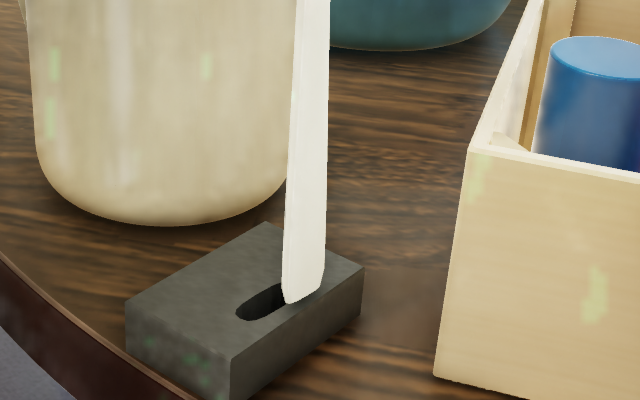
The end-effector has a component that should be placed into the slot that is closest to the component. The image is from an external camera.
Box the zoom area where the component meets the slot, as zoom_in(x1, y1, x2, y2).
zoom_in(150, 0, 490, 340)
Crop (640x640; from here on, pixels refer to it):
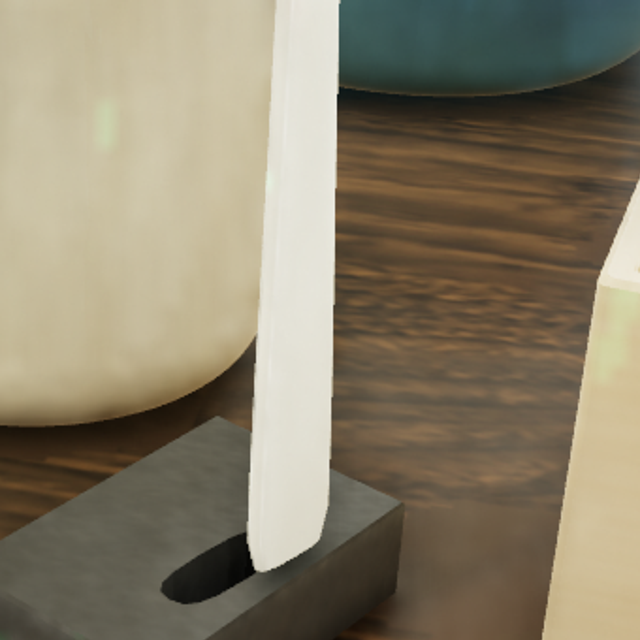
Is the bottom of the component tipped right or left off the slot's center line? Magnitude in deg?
Right, 1.8 degrees
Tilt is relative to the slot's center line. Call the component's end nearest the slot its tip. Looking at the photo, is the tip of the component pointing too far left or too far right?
It's pointing too far right.
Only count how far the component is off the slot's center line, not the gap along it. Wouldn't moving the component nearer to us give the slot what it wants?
Yes
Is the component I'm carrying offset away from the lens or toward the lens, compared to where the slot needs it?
It's offset away from the lens.
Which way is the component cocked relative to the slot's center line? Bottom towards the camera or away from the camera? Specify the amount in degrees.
Towards, 5.3 degrees
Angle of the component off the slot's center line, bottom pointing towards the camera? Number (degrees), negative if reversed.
+5.3
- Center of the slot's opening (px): (224, 565)
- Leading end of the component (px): (287, 552)
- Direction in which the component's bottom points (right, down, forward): [-0.04, 0.91, 0.41]
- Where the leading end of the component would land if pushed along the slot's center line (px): (286, 564)
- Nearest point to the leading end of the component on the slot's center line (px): (225, 554)
